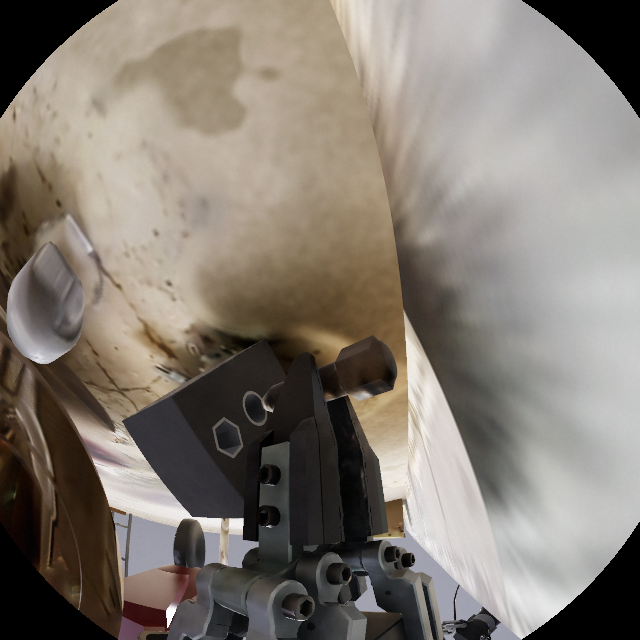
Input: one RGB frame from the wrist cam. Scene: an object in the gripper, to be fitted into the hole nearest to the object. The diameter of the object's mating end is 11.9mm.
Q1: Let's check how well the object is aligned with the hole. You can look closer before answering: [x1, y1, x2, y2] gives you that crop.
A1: [200, 280, 400, 480]
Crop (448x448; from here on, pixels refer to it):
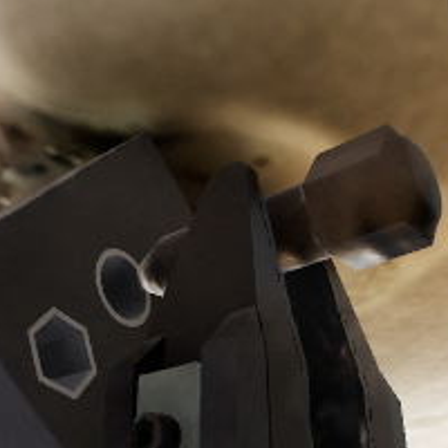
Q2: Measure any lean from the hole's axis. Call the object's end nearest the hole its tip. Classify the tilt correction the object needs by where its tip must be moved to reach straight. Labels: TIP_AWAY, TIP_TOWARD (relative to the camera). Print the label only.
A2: TIP_TOWARD
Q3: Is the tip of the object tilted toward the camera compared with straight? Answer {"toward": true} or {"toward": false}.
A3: {"toward": false}
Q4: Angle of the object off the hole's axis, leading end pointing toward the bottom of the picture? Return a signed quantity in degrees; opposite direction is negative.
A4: -2
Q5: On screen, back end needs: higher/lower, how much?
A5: Higher, 2°
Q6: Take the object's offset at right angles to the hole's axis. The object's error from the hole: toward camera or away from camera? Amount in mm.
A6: Toward camera, 6 mm.
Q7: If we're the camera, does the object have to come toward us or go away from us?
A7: away from us
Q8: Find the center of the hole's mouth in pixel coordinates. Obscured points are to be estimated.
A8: (124, 287)
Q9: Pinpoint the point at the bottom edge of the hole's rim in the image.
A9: (137, 319)
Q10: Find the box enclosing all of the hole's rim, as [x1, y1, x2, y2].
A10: [100, 254, 146, 320]
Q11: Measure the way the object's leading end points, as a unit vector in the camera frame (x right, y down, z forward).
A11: [-0.80, 0.41, 0.45]
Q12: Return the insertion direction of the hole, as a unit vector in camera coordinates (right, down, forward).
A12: [-0.86, 0.44, 0.28]
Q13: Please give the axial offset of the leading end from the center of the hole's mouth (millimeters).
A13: 10
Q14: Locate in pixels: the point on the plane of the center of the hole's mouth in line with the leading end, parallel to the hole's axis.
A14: (105, 292)
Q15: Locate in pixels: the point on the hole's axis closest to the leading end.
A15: (164, 272)
